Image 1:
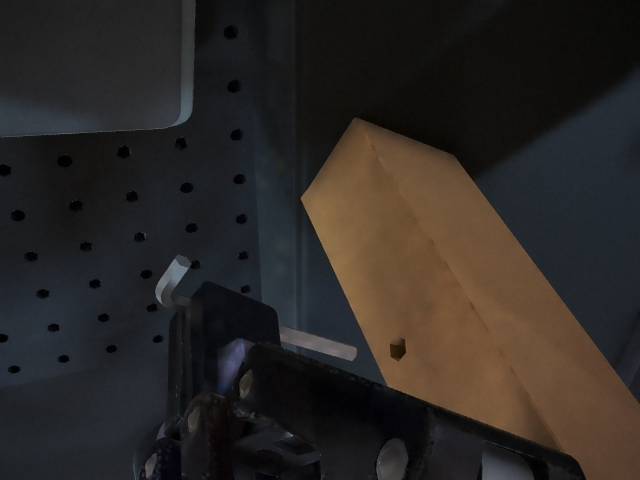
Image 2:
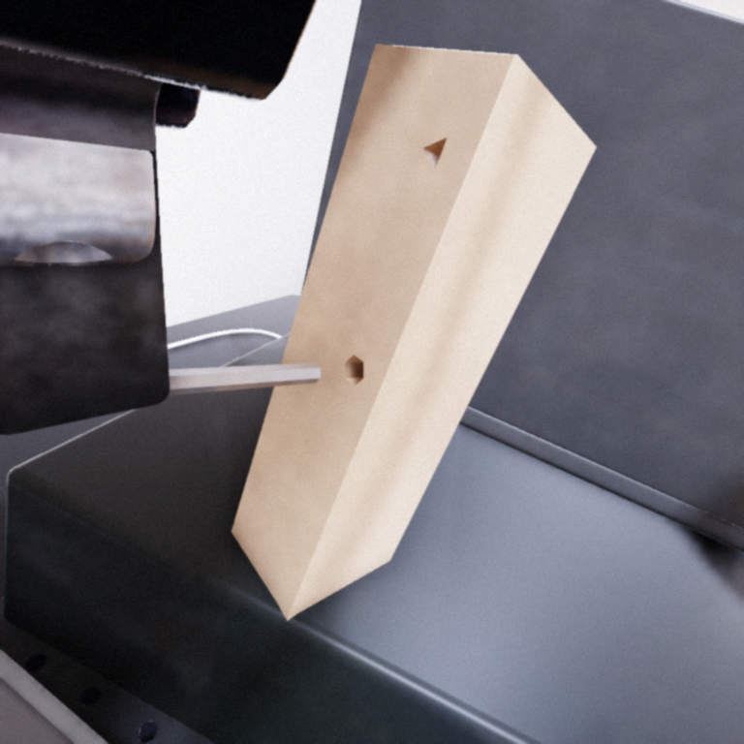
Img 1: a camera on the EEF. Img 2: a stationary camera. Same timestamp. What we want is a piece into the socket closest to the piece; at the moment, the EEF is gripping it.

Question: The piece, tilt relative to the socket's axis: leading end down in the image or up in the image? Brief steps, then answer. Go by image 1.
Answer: Leading end at (352, 353)
50 mm back along its center line: (195, 307)
If it were straight, that would be at (189, 326)
The difference has a component of 20.0 px up in the image
At about 4.16 px/mm, that's 20.0 / 4.16 = 4.8 mm
Its back end leans asin(4.8 / 50) = 6° that way, so its leading end points down in the image
=> down
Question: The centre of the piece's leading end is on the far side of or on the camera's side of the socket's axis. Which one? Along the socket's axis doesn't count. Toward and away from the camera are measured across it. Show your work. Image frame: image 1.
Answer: Image 1: leading end at (352, 353), socket at (397, 348)
Image 2: leading end at (315, 372), socket at (354, 370)
Let g be the gap along the axis, d the offset away from image 1's camera, and s the offset downward in image 1
s ≈ 3.6 mm
In image 1 it looks 12.2 mm out along the axis: 0.76 g + 0.65 d - 0.01 s = 12.2
In image 2 it looks 0.1 mm across the axis (down is positive): 0.98 d - 0.18 s = 0.1
Solving: g = 15.4 mm, d = 0.8 mm
=> far side
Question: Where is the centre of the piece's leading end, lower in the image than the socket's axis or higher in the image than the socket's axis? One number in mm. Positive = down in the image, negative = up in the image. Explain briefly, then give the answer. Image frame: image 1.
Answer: Leading end at (352, 353), socket at (397, 348)
Gap along the axis ≈ 15.4 mm
Pushed straight in, it lands at (394, 360)
Its miss has a component of 12.6 px down in the image
Scale that way ≈ 3.48 px/mm
Offset = 12.6 / 3.48 = 3.6 mm
=> 3.6
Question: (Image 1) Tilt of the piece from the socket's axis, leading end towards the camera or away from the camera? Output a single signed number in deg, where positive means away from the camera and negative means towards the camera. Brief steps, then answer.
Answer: Leading end at (352, 353)
50 mm back along its center line: (195, 307)
If it were straight, that would be at (189, 326)
The difference has a component of 1.2 px towards the camera
At about 1.76 px/mm, that's 1.2 / 1.76 = 0.7 mm
Its back end leans asin(0.7 / 50) = 1° that way, so its leading end points away from the camera
=> 1
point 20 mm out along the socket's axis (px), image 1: (342, 338)
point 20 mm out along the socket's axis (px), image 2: (288, 374)
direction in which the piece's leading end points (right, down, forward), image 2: [0.75, -0.05, 0.66]
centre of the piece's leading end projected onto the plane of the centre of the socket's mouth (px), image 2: (364, 370)
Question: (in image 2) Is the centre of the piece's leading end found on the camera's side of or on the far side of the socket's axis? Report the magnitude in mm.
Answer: camera's side, 3.7 mm
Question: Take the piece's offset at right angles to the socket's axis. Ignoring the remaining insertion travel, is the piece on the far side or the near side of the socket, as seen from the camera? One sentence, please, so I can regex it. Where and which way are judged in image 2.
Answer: It is on the near side.
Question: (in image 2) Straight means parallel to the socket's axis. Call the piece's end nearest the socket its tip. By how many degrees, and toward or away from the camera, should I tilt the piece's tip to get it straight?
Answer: 6 degrees, away from the camera.
